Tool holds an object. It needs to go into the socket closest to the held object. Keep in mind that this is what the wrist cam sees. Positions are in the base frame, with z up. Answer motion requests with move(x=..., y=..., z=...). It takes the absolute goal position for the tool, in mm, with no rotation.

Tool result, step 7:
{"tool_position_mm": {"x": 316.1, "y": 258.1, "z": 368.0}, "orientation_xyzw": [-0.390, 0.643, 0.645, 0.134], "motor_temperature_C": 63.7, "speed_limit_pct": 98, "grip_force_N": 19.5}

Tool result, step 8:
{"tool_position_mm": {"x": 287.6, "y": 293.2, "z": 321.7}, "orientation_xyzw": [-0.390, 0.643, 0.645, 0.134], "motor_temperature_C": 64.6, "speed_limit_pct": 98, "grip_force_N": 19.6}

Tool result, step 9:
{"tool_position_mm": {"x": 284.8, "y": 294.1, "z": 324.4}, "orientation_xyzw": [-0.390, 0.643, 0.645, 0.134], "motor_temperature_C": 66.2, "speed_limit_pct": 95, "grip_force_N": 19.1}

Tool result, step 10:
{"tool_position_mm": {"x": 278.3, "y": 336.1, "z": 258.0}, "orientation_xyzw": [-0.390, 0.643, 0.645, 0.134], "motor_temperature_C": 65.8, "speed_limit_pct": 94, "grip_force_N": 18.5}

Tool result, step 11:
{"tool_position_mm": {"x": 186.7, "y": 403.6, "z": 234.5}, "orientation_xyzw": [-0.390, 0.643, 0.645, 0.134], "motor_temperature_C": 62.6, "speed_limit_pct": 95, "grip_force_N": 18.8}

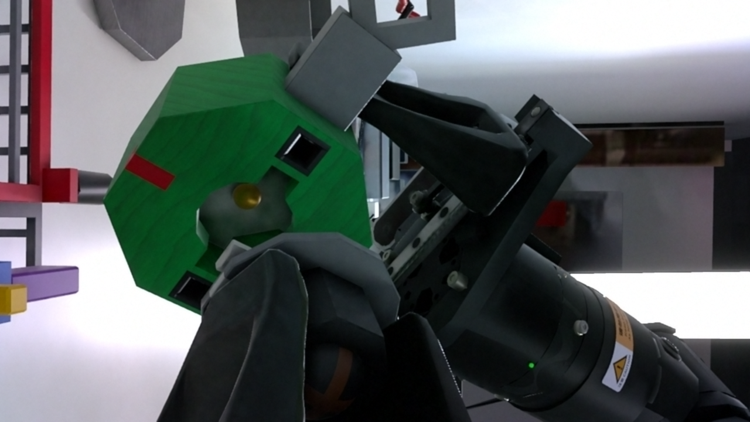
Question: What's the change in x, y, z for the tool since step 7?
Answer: {"x": -129.4, "y": 145.5, "z": -133.5}
